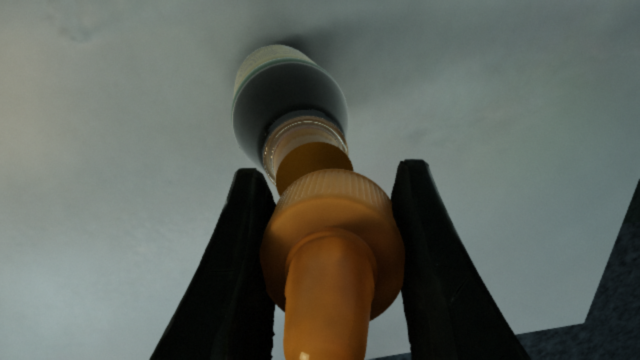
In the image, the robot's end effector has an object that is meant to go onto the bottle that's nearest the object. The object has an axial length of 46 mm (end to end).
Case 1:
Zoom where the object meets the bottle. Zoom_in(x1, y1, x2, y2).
zoom_in(230, 10, 580, 360)
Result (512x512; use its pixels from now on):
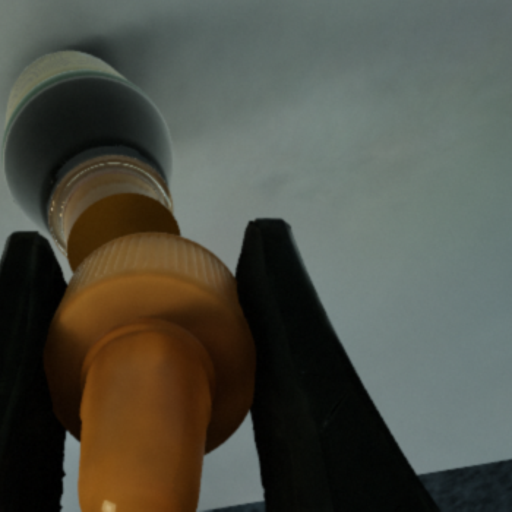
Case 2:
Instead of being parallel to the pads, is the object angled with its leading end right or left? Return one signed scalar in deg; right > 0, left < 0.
1
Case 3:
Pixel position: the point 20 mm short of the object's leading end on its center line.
(147, 379)
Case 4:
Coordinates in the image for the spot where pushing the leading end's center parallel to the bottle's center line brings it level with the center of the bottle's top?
(123, 247)
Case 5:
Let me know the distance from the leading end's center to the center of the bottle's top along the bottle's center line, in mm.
29.8
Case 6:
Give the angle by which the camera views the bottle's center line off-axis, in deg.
27
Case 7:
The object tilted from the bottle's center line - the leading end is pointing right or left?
right
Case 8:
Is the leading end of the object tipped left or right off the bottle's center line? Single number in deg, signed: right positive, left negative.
10
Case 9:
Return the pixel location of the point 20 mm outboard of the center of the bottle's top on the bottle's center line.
(143, 292)
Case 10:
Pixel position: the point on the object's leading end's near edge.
(122, 235)
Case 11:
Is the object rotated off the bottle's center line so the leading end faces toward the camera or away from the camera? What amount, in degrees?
14 degrees away
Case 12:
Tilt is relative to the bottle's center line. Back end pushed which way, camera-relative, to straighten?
Away from the camera.
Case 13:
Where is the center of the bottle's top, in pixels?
(125, 248)
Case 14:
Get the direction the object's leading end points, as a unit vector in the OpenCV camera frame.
[0.07, -0.27, 0.96]
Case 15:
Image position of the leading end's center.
(152, 319)
